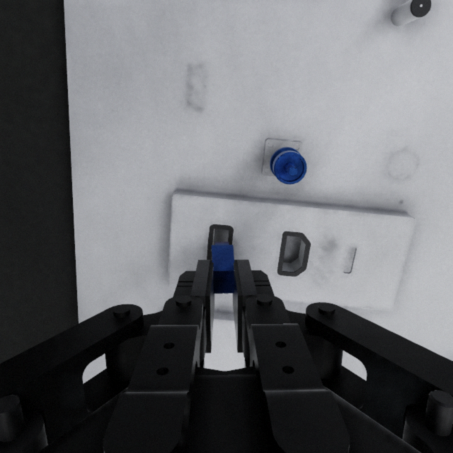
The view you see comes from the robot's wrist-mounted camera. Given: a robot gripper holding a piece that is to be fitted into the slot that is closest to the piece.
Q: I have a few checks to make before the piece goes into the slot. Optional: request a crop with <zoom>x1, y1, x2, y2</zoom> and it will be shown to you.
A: <zoom>170, 200, 280, 310</zoom>
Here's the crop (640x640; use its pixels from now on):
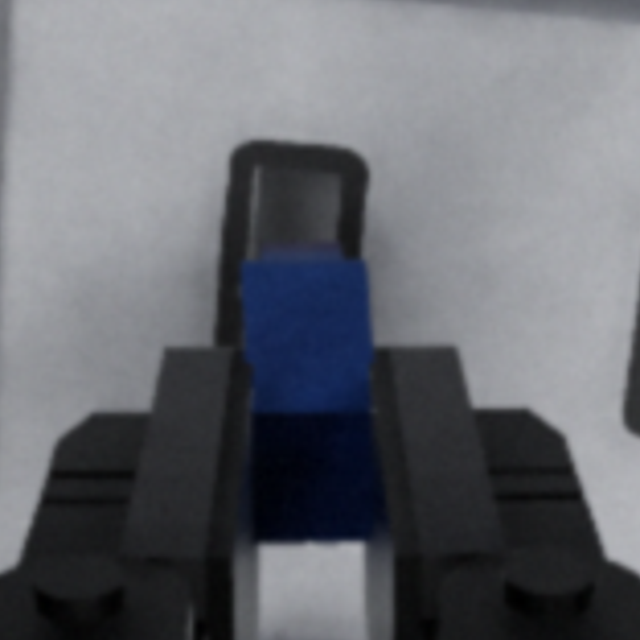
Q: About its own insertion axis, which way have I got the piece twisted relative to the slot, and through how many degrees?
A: Counterclockwise, through 6 degrees.
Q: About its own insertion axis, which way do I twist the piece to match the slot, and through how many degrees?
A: Clockwise, through 6 degrees.
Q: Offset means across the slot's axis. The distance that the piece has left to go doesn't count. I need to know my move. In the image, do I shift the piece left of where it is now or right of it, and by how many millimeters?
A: Left of it, 2 mm
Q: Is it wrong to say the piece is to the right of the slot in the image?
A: No
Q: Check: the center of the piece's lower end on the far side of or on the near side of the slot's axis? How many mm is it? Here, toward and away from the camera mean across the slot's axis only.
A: 3 mm to the far side
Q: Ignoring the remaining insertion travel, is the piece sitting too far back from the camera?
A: Yes.
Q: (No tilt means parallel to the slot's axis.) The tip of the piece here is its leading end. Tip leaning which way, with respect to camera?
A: Away from the camera.
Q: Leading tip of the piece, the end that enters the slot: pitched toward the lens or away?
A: Away
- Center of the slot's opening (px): x=289, y=277
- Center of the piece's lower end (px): x=302, y=346
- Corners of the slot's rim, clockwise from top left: x=253, y=164, x=343, y=172, x=323, y=387, x=236, y=379
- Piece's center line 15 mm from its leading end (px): x=307, y=413
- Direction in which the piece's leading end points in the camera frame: [-0.04, -0.25, 0.97]
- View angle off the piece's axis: 20°
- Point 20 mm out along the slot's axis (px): x=277, y=374
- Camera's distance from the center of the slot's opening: 18.1 cm
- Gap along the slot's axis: 8 mm
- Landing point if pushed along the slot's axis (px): x=306, y=308
